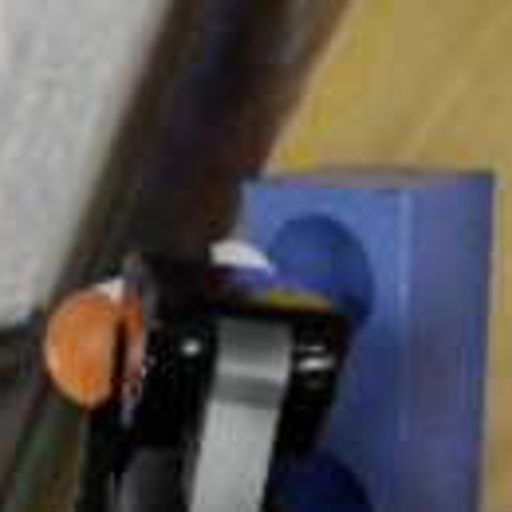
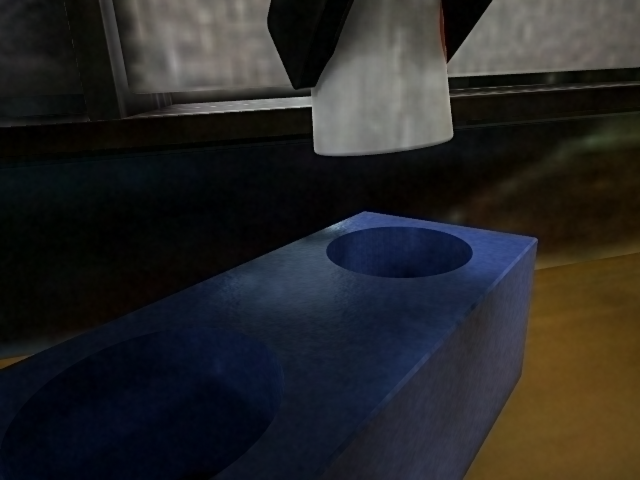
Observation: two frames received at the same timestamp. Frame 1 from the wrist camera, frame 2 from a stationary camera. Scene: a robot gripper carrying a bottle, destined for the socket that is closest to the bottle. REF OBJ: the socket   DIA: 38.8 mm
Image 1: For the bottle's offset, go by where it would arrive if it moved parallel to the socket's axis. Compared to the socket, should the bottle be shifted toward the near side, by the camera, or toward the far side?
Toward the near side, 4.1 mm.
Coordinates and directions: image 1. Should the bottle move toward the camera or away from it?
toward
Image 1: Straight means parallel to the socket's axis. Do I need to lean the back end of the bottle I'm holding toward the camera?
Yes.
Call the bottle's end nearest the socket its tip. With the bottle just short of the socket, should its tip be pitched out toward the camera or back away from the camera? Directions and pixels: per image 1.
Back away from the camera
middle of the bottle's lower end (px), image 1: (242, 303)
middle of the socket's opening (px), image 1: (317, 280)
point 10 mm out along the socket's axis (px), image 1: (295, 287)
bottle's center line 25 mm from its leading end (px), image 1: (171, 325)
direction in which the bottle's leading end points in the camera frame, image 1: [0.80, -0.24, 0.55]
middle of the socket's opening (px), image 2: (397, 248)
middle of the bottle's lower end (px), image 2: (382, 145)
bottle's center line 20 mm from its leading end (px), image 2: (375, 61)
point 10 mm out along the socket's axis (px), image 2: (397, 212)
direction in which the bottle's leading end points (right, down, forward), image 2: [0.12, 0.94, 0.30]
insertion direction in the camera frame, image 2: [0.05, 0.94, 0.33]
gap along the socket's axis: 27.7 mm
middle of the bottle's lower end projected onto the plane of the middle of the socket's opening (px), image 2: (382, 247)
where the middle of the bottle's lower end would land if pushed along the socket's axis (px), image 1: (306, 282)
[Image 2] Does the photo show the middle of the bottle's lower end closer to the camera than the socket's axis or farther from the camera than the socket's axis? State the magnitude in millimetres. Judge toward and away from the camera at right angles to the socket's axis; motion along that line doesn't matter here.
0.9 mm farther
